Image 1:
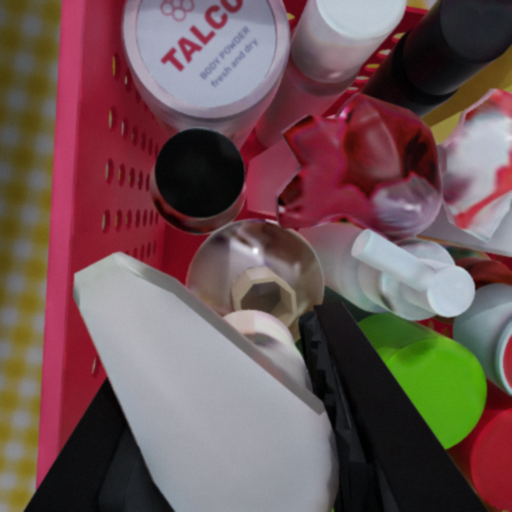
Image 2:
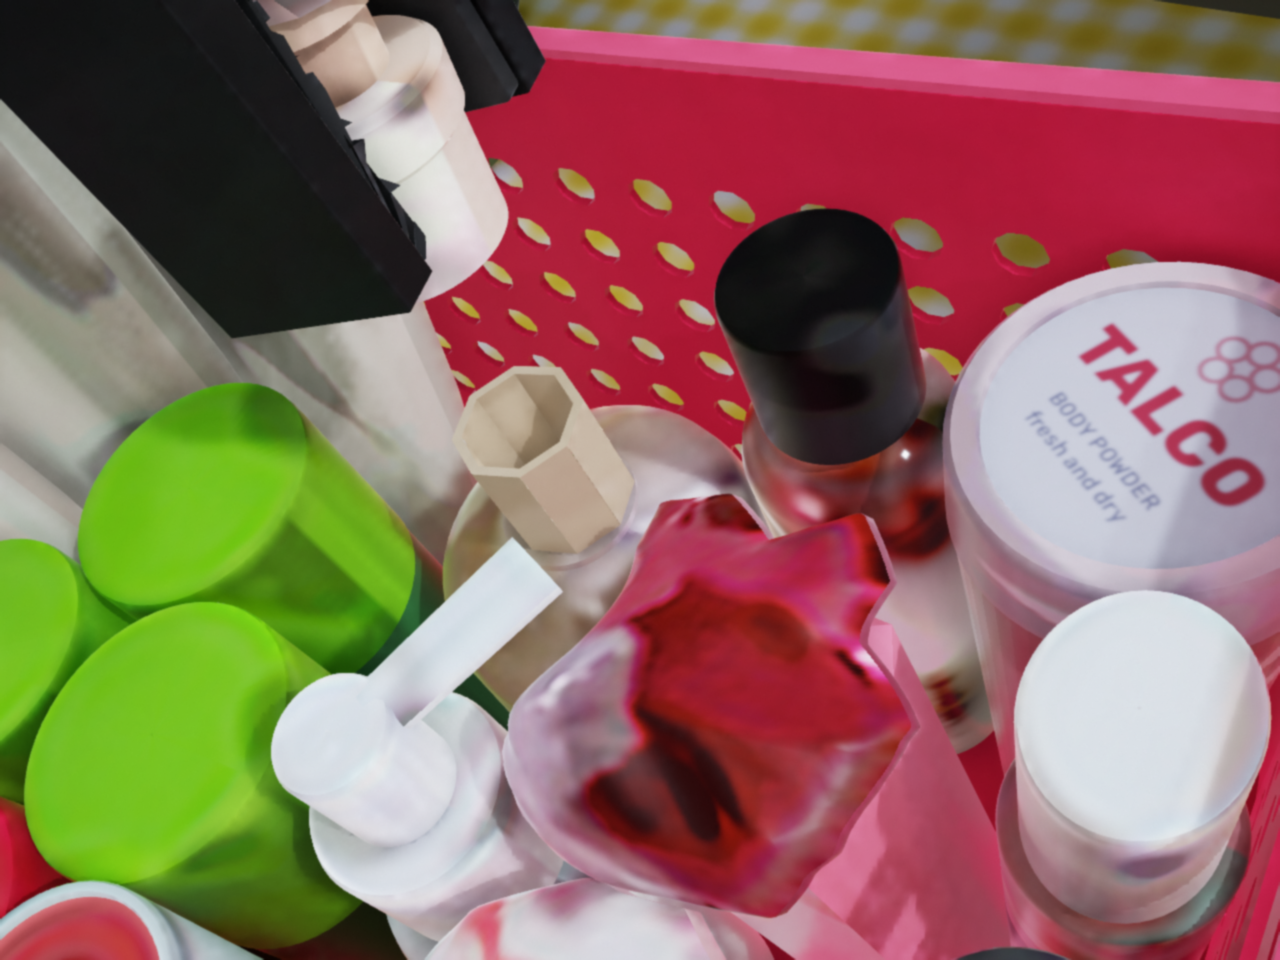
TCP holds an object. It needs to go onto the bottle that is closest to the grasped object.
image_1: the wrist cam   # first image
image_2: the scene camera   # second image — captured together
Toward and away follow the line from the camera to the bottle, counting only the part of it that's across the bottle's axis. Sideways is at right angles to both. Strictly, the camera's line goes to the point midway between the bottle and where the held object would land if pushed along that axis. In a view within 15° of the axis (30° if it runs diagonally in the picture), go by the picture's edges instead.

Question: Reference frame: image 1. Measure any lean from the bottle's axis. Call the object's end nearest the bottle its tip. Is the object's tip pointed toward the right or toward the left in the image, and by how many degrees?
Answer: Toward the right, 5°
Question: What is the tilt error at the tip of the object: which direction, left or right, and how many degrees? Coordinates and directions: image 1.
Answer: Right, 5°
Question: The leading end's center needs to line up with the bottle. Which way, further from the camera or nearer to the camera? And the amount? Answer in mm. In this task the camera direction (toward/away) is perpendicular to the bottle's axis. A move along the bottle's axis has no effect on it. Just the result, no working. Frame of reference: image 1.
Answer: nearer, 1.9 mm
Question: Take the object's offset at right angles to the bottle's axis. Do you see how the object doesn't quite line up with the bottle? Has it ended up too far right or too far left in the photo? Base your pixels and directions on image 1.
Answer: It's ended up too far left.
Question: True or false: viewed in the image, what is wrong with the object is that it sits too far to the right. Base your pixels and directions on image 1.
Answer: False
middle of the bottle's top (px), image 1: (266,307)
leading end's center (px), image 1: (248,356)
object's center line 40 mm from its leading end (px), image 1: (253,452)
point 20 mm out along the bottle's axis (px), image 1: (277,325)
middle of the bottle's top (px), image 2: (517,419)
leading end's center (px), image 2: (423,241)
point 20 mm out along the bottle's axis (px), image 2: (455,331)
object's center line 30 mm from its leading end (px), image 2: (307,43)
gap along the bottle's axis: 27.2 mm
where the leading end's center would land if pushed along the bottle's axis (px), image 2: (509,367)
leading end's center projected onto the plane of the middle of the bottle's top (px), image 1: (239,325)
